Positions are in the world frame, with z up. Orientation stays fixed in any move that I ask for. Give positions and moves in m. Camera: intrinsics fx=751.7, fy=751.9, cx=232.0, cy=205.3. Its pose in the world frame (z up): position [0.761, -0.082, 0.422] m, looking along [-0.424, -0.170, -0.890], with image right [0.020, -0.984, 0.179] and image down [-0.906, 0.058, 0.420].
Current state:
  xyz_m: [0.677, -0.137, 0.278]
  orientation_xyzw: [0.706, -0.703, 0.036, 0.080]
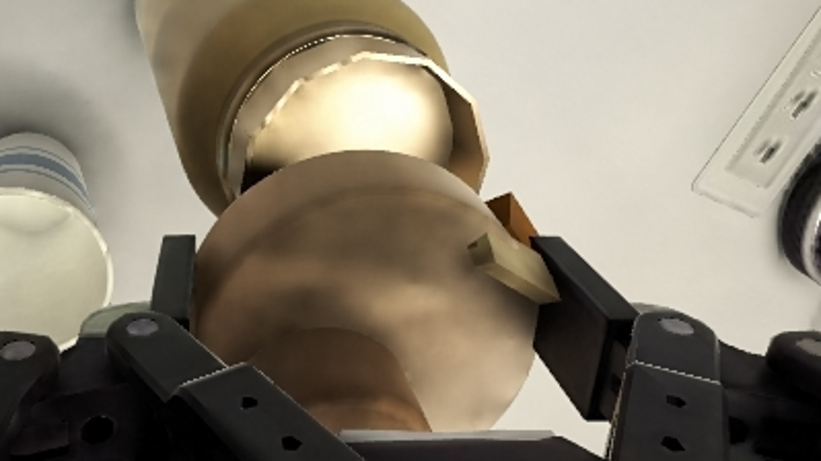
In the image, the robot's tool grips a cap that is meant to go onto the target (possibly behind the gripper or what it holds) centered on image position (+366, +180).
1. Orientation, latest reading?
[0.706, -0.703, 0.036, 0.080]

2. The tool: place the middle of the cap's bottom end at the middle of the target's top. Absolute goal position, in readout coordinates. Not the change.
[0.696, -0.149, 0.251]
